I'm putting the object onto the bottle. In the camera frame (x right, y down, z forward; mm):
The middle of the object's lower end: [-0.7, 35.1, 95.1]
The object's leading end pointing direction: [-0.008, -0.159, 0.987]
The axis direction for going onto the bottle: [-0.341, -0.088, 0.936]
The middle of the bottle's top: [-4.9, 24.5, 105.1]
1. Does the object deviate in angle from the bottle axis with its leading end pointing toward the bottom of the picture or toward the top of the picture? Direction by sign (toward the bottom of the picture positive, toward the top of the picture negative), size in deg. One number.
-4
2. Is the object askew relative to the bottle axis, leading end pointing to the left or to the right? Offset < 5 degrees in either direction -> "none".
right
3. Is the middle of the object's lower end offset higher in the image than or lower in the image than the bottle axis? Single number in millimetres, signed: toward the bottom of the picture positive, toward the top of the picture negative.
9.7
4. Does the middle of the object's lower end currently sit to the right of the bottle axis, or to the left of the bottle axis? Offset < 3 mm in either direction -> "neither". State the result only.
neither
